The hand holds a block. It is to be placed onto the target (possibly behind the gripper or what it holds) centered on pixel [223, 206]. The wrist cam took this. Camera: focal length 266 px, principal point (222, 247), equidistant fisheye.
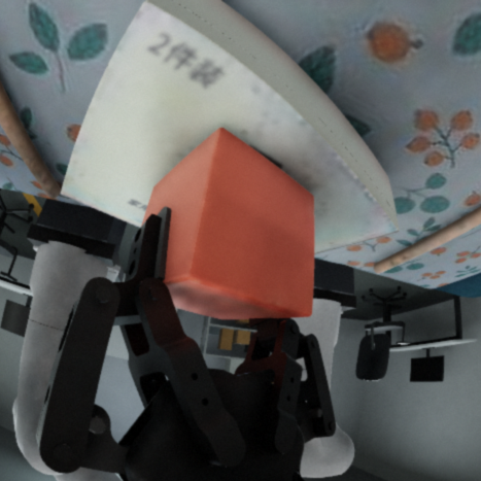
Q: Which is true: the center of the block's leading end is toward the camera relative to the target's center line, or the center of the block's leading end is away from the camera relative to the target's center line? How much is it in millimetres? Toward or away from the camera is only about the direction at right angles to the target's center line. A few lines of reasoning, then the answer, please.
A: Leading end at (230, 188), target at (223, 206)
Gap along the axis ≈ 1.0 mm
Pushed straight on, it lands at (231, 186)
Its miss has a component of 20.8 px toward the camera
Scale that way ≈ 0.89 px/mm
Offset = 20.8 / 0.89 = 23.4 mm
So: toward, 23.4 mm

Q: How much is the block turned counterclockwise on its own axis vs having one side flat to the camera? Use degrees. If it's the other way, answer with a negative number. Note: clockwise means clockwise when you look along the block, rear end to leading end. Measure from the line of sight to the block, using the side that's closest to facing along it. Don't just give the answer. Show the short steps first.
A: Across its leading end, its midline runs from (180, 159) to (270, 212)
Square to the camera, that would run from (172, 180) to (288, 198)
So it's rolled about 35° clockwise
So: -35

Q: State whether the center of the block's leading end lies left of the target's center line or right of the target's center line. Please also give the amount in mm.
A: right, 2.7 mm
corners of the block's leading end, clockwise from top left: (153, 185), (221, 124), (315, 195), (236, 227)
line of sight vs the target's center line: 59°
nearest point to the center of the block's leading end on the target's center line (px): (223, 208)
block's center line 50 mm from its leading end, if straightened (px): (218, 271)
